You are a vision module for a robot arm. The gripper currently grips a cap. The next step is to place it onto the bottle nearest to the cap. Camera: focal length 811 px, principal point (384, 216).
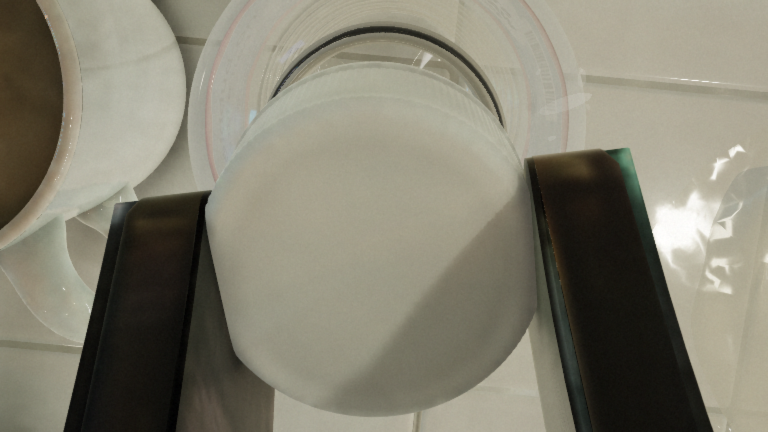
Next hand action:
Swing the cap's rear end 10.8 deg up in the image, pivoting on its leading end. Shift the cap 3.8 mm up in the image. Then slide it straight on.
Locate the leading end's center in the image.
(375, 212)
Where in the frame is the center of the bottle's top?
(382, 156)
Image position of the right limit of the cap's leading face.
(526, 212)
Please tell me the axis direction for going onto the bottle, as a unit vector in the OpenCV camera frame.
[0.01, -0.16, 0.99]
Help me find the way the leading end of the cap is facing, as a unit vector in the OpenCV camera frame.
[0.02, -0.34, 0.94]
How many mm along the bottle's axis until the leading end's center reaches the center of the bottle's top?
Can't tell exactly from nearly end-on: roughly 4 to 15 mm. A side view would help.
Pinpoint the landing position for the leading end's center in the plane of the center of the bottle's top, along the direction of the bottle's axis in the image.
(377, 194)
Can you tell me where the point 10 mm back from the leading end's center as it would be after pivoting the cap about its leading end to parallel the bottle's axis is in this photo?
(372, 233)
